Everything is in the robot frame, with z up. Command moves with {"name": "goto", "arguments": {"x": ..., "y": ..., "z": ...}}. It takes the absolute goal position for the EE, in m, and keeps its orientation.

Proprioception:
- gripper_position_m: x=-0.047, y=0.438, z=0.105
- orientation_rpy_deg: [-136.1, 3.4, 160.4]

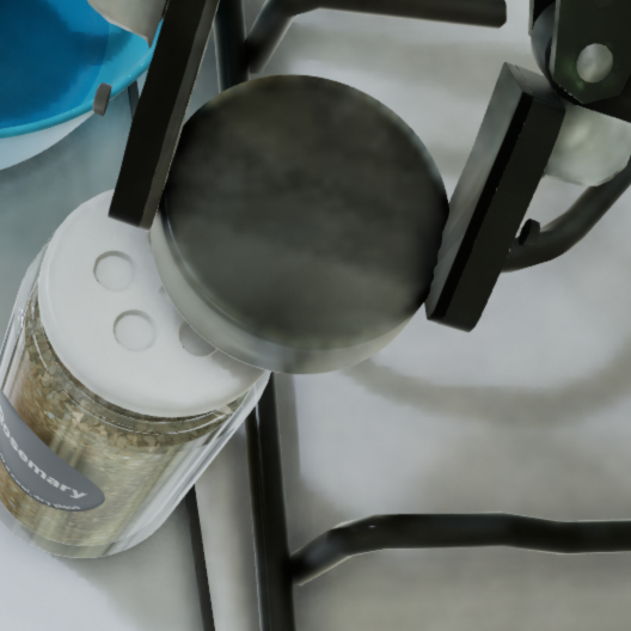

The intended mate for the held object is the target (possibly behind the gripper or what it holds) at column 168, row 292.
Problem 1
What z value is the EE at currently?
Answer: 0.105
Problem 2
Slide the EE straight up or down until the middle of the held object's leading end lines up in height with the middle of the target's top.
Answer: {"name": "goto", "arguments": {"x": -0.047, "y": 0.438, "z": 0.099}}
